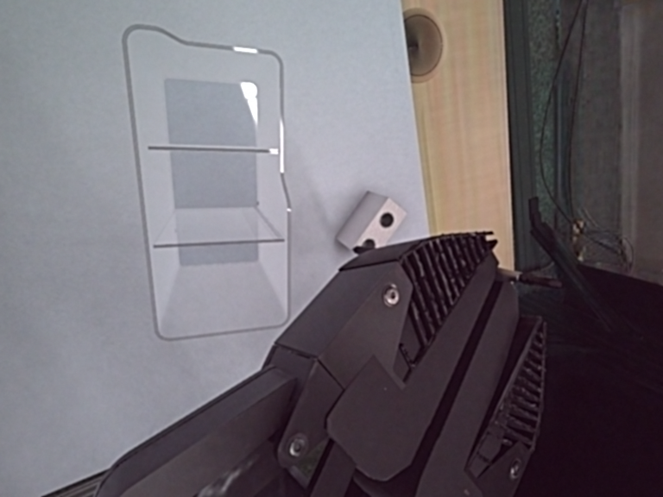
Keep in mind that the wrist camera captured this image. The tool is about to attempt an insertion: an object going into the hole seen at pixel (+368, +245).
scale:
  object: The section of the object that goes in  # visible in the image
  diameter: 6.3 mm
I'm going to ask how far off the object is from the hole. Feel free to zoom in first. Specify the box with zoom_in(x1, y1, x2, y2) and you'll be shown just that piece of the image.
zoom_in(310, 210, 410, 310)
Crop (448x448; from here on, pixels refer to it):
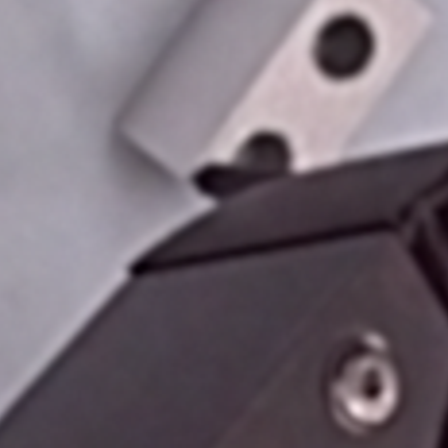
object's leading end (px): (203, 179)
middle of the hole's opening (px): (261, 162)
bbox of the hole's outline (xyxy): [231, 130, 291, 193]
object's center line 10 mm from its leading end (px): (230, 183)
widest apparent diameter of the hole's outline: 67 px
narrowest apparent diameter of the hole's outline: 58 px
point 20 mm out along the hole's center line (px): (317, 198)
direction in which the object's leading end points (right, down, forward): [-0.34, -0.07, 0.94]
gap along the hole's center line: 0.07 cm
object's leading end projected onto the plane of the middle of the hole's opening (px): (201, 177)
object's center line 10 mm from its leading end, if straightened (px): (228, 197)
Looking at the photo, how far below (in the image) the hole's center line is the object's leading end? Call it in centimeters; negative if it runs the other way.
0.17
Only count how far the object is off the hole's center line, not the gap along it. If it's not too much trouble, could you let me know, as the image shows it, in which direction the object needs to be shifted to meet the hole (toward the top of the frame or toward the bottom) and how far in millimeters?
Toward the top of the frame, 1.7 mm
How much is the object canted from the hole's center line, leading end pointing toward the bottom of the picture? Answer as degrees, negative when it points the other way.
12
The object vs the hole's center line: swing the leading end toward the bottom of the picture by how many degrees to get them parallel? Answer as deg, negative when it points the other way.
-12
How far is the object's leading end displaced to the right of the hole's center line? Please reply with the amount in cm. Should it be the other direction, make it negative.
-1.00
